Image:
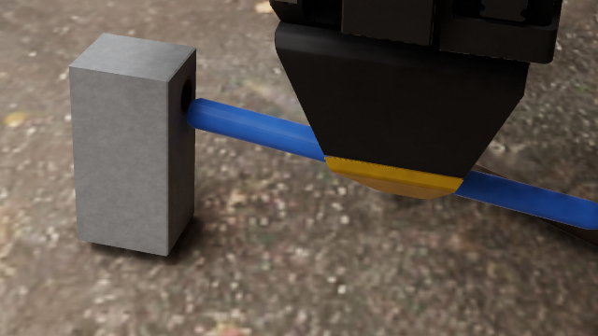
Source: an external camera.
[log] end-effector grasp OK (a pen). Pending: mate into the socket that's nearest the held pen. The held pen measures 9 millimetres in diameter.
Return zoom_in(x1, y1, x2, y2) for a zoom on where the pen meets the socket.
zoom_in(140, 50, 280, 190)
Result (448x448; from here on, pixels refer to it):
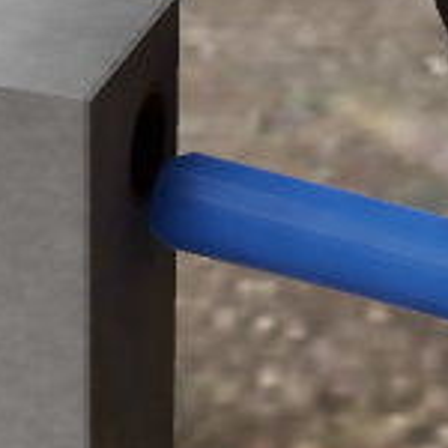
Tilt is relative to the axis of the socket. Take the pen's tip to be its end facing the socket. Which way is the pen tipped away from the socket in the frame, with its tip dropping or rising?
rising
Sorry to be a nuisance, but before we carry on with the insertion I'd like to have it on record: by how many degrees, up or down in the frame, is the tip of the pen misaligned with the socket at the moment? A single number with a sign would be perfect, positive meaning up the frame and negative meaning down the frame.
+5°
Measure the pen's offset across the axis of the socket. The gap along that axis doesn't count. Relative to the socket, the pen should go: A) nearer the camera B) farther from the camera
A
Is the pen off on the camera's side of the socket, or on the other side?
the other side
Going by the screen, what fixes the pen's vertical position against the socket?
Bring it higher
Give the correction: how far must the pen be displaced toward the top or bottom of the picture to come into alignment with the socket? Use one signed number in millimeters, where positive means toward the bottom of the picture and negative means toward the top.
-4.3 mm
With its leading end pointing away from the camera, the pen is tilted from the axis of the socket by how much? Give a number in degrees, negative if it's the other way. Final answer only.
-3
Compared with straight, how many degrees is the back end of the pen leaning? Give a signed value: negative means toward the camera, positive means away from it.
+3°
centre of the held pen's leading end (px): (161, 194)
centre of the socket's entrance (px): (147, 144)
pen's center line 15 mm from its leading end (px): (317, 235)
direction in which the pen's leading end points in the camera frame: [-0.96, -0.25, 0.11]
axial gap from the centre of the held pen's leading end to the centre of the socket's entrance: 1.3 mm
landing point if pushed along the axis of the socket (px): (148, 192)
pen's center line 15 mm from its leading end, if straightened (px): (318, 219)
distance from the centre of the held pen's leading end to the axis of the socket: 5.0 mm
